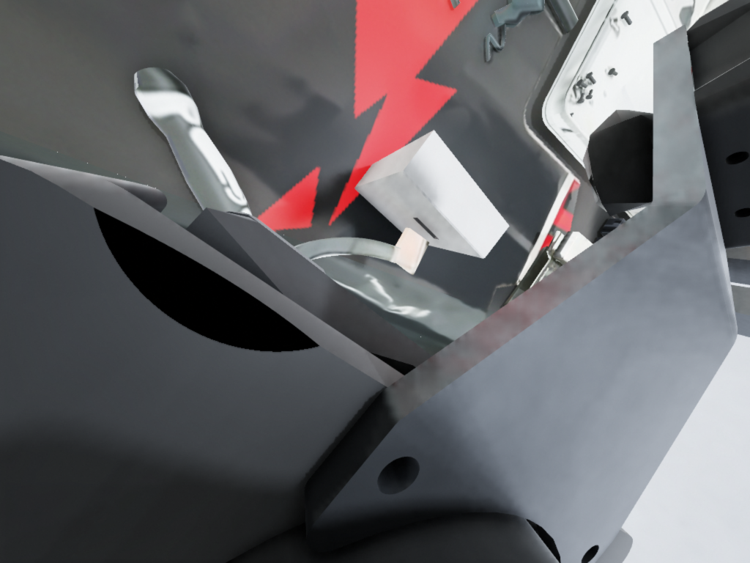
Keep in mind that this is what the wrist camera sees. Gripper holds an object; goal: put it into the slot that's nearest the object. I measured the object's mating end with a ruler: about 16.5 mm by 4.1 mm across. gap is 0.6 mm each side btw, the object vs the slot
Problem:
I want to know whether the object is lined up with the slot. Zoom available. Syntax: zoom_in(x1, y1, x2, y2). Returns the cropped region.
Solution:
zoom_in(330, 170, 480, 320)
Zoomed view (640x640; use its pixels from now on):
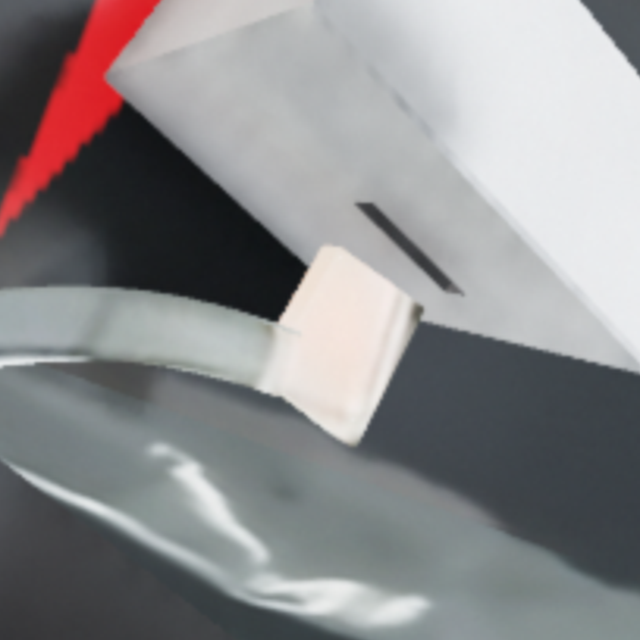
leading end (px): (386, 276)
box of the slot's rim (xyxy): [352, 202, 467, 296]
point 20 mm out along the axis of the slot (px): (311, 379)
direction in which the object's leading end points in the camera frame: [0.61, -0.79, -0.01]
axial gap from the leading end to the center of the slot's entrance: 5.0 mm
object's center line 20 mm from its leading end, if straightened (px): (286, 408)
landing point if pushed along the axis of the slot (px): (411, 244)
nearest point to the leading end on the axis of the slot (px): (385, 281)
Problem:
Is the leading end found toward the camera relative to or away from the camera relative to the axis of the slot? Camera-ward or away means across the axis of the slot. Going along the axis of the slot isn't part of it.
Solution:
toward
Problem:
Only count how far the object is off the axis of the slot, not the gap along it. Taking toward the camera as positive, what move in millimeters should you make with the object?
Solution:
-2.3 mm
